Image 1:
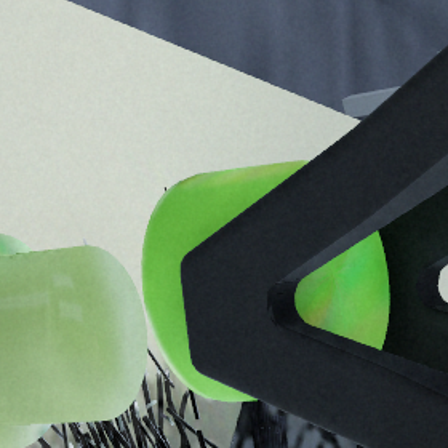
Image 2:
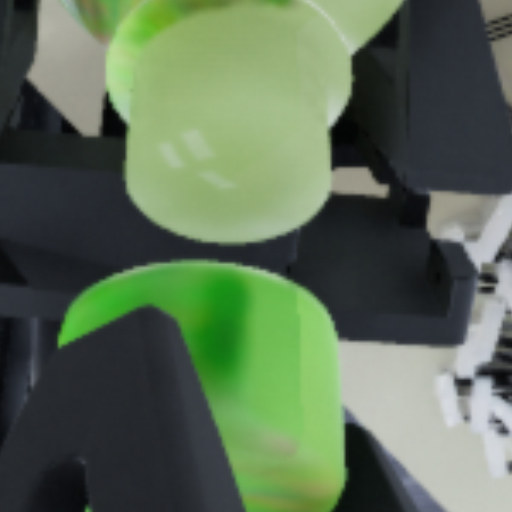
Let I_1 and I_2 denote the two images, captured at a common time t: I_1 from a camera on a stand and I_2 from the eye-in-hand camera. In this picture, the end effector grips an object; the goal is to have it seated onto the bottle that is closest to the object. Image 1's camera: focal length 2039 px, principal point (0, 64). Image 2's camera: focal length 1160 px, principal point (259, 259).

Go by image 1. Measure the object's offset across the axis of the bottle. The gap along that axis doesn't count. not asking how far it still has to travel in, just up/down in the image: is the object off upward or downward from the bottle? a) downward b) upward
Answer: b
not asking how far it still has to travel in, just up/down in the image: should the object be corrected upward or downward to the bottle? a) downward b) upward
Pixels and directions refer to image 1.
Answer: a
